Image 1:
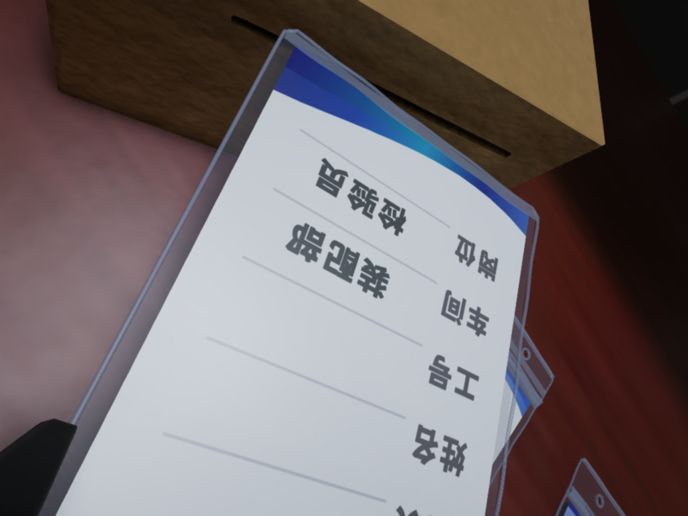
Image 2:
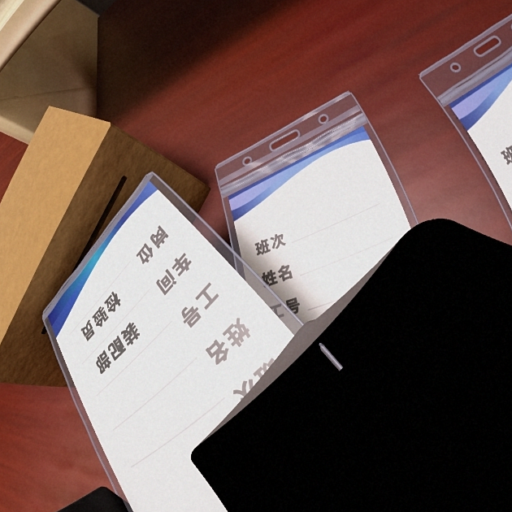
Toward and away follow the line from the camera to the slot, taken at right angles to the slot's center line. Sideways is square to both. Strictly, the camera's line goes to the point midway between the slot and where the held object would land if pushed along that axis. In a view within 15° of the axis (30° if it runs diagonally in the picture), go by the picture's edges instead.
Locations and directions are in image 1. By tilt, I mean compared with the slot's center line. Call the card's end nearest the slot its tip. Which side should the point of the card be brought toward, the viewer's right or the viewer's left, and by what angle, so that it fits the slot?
The viewer's left, 11°
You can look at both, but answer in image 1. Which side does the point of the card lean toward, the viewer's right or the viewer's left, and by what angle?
The viewer's right, 11°
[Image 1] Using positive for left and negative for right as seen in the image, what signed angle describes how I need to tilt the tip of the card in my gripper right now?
11°
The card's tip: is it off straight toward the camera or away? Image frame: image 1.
Away, by 7°.
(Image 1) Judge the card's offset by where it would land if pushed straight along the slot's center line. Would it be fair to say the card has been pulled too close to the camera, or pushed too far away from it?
pushed
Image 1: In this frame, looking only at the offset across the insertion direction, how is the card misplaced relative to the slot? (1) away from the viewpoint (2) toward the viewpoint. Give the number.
1
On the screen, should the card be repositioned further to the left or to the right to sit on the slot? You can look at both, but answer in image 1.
It should be repositioned further to the left.
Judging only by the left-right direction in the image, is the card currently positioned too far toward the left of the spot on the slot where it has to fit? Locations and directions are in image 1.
No
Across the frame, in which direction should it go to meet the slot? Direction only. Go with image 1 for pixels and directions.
left
